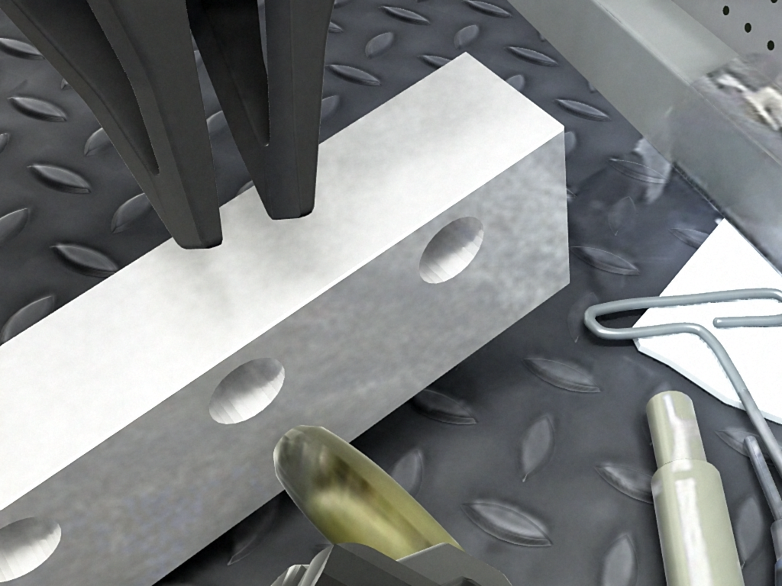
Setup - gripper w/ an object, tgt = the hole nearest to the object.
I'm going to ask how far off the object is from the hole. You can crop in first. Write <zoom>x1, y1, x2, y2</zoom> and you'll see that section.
<zoom>110, 206, 490, 586</zoom>
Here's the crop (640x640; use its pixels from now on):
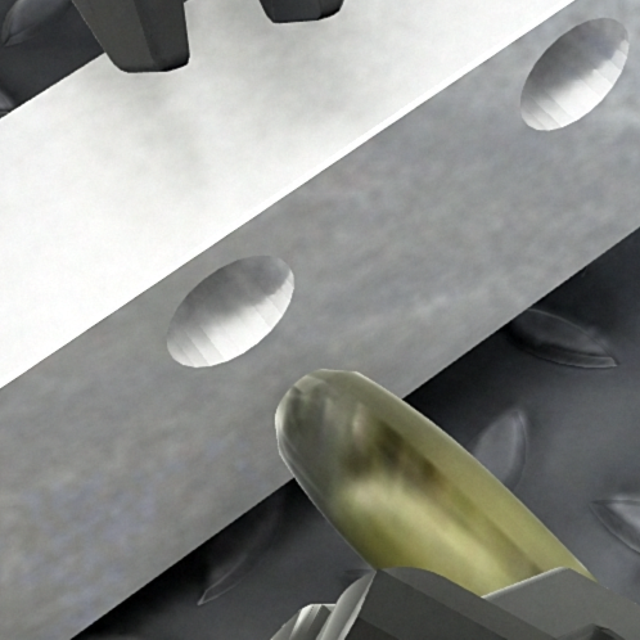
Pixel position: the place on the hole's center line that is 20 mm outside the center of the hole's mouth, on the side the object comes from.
[310, 413]
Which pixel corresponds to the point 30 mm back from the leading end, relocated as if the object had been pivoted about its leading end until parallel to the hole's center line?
[433, 565]
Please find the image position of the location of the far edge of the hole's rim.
[256, 343]
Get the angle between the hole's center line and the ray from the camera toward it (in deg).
55°
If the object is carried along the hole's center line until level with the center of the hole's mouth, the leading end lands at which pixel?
[246, 325]
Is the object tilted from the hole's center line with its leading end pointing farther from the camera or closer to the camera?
closer
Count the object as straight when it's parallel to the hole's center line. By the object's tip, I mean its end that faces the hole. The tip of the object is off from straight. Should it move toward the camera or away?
away
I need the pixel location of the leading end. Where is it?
[304, 399]
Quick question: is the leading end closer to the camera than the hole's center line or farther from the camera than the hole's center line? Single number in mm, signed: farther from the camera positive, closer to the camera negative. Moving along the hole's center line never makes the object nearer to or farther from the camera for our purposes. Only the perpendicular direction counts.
+5
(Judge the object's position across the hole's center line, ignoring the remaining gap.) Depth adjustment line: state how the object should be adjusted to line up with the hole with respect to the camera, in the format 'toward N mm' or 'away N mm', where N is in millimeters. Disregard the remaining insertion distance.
toward 5 mm
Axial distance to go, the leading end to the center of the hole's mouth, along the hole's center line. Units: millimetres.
15 mm
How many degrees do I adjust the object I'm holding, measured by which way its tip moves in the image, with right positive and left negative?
8°
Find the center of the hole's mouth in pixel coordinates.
[231, 311]
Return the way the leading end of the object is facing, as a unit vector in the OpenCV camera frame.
[-0.69, -0.53, 0.49]
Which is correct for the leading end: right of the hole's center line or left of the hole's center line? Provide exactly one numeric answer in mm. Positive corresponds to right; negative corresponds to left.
0
